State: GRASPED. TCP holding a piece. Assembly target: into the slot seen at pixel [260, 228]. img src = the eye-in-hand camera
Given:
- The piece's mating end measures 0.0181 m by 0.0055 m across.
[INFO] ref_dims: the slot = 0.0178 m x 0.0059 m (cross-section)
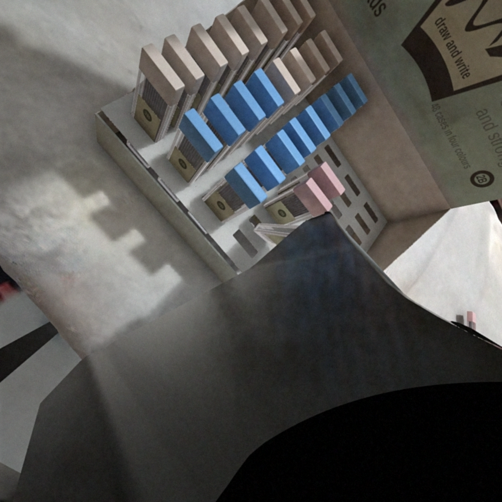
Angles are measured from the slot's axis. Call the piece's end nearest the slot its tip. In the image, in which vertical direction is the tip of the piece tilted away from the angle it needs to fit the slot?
Up

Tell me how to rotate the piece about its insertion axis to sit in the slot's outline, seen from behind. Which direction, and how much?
Clockwise, 11 degrees

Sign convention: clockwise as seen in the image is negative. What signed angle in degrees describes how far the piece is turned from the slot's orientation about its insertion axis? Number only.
11

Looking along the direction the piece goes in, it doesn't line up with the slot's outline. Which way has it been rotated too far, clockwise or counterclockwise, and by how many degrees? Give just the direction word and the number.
counterclockwise 11

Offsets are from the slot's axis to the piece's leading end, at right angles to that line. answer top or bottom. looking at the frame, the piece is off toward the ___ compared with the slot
bottom

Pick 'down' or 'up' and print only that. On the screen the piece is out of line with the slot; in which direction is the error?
down

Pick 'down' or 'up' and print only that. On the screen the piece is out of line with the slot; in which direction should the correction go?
up

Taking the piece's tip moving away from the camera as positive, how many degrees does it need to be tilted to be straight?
-14°

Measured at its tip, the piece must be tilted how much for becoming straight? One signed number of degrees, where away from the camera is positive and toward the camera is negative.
-14°

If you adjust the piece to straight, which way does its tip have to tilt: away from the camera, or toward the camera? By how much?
Toward the camera, 14 degrees

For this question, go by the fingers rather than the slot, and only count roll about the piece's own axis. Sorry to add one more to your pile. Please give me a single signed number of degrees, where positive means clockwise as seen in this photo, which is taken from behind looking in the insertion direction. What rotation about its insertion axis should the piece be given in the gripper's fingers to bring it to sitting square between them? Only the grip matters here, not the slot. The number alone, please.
8

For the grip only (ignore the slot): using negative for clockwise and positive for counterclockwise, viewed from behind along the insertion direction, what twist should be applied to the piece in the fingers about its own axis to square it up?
-8°

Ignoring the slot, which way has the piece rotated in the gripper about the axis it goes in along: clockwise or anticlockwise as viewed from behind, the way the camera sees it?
anticlockwise
